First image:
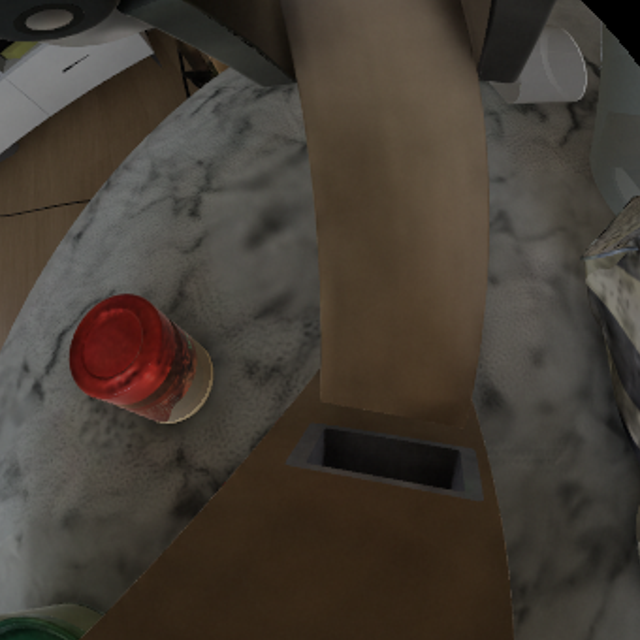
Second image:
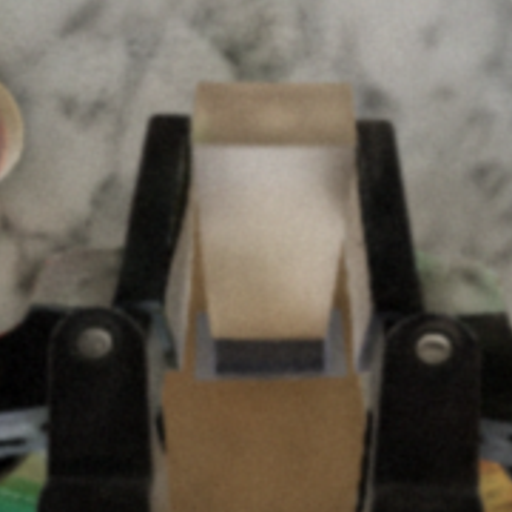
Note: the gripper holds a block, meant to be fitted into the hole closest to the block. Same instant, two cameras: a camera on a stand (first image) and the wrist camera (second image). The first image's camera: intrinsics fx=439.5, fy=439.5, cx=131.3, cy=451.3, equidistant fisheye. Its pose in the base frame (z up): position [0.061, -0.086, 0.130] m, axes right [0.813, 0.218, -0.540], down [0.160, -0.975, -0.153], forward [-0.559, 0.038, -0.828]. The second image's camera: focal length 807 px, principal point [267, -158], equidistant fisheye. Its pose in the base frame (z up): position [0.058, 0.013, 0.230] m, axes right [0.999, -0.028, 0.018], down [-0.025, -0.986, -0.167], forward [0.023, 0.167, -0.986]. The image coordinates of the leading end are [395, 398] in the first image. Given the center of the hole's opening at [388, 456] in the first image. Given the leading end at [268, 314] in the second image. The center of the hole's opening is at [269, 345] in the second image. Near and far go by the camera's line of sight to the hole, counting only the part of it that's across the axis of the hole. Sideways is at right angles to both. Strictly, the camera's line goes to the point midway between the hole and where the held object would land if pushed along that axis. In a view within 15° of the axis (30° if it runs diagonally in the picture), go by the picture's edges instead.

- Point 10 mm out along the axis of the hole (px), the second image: [269, 323]
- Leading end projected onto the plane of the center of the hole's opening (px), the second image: [269, 335]

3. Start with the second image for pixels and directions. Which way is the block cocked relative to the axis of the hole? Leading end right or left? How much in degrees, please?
Left, 1 degree
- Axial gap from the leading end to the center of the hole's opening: 10.0 mm
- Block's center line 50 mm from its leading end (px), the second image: [271, 200]
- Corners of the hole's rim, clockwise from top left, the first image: [324, 427], [460, 450], [464, 492], [305, 463]

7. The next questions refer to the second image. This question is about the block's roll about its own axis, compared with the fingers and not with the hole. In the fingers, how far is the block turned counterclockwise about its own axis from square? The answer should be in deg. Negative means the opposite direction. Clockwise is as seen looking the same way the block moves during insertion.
1
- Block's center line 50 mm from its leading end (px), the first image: [390, 93]
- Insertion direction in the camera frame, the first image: [0.12, 0.89, 0.43]
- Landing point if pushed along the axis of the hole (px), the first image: [389, 449]

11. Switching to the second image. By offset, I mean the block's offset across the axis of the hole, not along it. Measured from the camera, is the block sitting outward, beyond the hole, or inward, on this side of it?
Outward

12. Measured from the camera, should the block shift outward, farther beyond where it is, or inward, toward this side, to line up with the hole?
Inward

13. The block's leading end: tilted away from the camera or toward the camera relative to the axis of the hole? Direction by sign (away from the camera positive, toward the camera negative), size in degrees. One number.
8
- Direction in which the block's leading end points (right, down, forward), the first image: [0.18, 0.83, 0.53]
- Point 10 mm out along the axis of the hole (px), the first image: [395, 403]

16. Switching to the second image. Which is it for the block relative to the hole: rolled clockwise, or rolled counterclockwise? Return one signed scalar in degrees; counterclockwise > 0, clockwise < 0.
-2

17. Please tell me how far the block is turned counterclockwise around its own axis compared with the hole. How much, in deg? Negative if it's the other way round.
-2

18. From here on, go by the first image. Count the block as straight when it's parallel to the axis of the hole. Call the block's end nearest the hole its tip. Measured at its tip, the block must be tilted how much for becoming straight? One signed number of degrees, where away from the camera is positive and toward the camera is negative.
-8°
